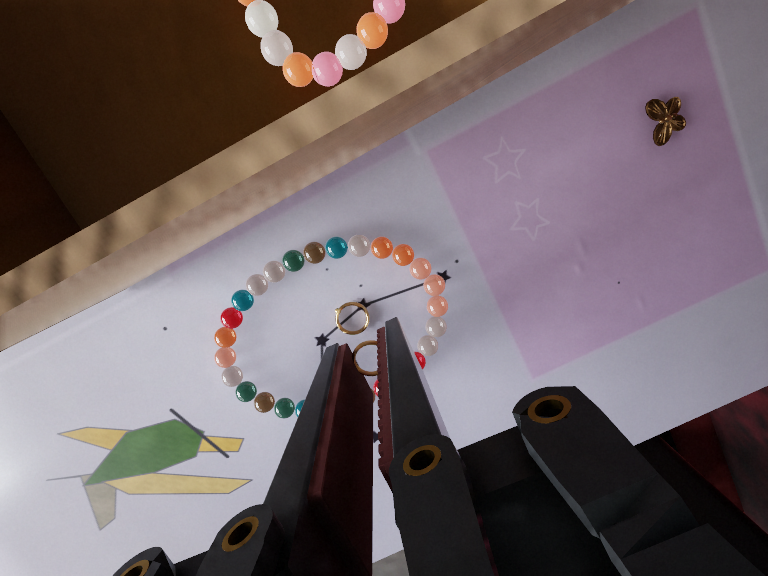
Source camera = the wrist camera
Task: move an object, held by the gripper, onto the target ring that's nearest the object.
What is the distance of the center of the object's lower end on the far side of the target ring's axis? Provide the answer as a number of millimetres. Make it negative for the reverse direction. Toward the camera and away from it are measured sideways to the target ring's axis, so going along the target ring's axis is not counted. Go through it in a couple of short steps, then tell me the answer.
Leading end at (371, 355), target ring at (351, 318)
Gap along the axis ≈ 17.4 mm
Pushed straight on, it lands at (372, 336)
Its miss has a component of 16.4 px further from the camera
Scale that way ≈ 2.58 px/mm
Offset = 16.4 / 2.58 = 6.4 mm
Final answer: 6.4

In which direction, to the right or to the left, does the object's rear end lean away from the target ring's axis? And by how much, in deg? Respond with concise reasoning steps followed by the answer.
Leading end at (371, 355)
10 mm back along its center line: (372, 370)
If it were straight, that would be at (371, 369)
The difference has a component of 0.8 px to the right
At about 3.25 px/mm, that's 0.8 / 3.25 = 0.2 mm
Its rear end leans asin(0.2 / 10) = 1° that way, so its leading end points to the left
Final answer: Right, 1°

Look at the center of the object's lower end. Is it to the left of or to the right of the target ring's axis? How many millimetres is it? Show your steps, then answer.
Leading end at (371, 355), target ring at (351, 318)
Gap along the axis ≈ 17.4 mm
Pushed straight on, it lands at (372, 336)
Its miss has a component of 22.2 px to the right
Scale that way ≈ 2.73 px/mm
Offset = 22.2 / 2.73 = 8.1 mm
Final answer: Right, 8.1 mm

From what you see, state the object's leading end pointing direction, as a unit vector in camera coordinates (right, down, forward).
[-0.04, -0.30, 0.95]

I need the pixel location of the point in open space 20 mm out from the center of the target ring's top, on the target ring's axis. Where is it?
(348, 338)

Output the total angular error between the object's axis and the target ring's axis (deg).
3°
